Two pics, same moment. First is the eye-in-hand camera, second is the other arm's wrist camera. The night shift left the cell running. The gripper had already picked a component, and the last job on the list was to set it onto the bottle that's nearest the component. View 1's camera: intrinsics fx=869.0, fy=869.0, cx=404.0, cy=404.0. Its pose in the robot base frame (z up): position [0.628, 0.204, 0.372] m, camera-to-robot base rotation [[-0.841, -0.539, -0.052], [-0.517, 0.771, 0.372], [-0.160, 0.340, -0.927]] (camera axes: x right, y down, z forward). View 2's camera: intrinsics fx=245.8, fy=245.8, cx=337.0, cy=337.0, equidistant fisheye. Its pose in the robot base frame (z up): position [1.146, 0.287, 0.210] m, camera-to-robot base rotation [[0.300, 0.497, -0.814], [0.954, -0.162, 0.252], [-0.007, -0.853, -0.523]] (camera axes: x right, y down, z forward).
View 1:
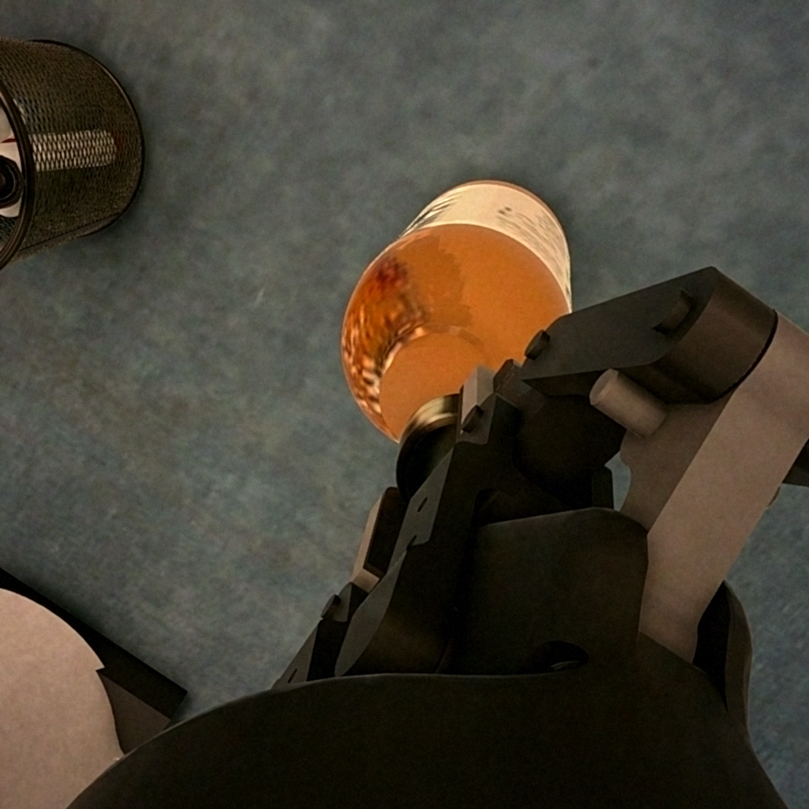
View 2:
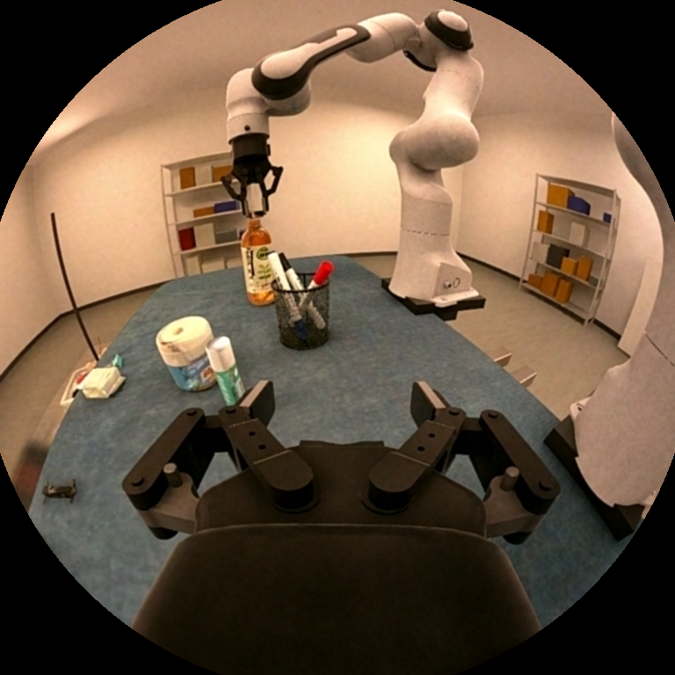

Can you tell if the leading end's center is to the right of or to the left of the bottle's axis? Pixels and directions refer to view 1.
Right

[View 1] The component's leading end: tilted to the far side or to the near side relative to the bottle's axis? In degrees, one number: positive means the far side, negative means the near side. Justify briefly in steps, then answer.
Leading end at x=462, y=452
10 mm back along its center line: x=464, y=470
If it were straight, that would be at x=458, y=470
The difference has a component of 1.6 px to the near side
At about 4.09 px/mm, that's 1.6 / 4.09 = 0.4 mm
Its rear end leans asin(0.4 / 10) = 2° that way, so its leading end points to the far side
So: +2

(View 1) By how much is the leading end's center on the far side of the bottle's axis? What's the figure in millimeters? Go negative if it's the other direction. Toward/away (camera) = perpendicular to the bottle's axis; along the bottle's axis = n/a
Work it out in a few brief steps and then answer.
View 1: leading end at x=462, y=452, bottle at x=432, y=401
View 2: leading end at x=256, y=218, bottle at x=254, y=219
Let g be the gap along the axis, d the offset away from view 1's camera, and s the offset to the right in view 1
s ≈ 10.2 mm
In view 1 it looks 8.6 mm out along the axis: 0.36 g + 0.93 d - 0.07 s = 8.6
In view 2 it looks 3.0 mm out along the axis: 1.0 g + 0.01 d + 0.05 s = 3.0
Solving: g = 2.4 mm, d = 9.1 mm
So: +9.1

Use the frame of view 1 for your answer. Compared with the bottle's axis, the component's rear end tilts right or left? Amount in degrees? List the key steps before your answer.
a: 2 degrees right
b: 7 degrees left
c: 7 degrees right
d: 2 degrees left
Leading end at x=462, y=452
10 mm back along its center line: x=464, y=470
If it were straight, that would be at x=458, y=470
The difference has a component of 5.4 px right
At about 4.52 px/mm, that's 5.4 / 4.52 = 1.2 mm
Its rear end leans asin(1.2 / 10) = 7° that way, so its leading end points left
So: c
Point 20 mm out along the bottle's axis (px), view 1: x=420, y=433
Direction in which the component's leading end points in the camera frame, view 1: [0.04, -0.34, 0.94]
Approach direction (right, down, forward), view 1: [0.16, -0.34, 0.93]
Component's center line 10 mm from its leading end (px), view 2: x=256, y=213
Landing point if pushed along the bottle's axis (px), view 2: x=257, y=219
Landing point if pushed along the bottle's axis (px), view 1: x=463, y=448
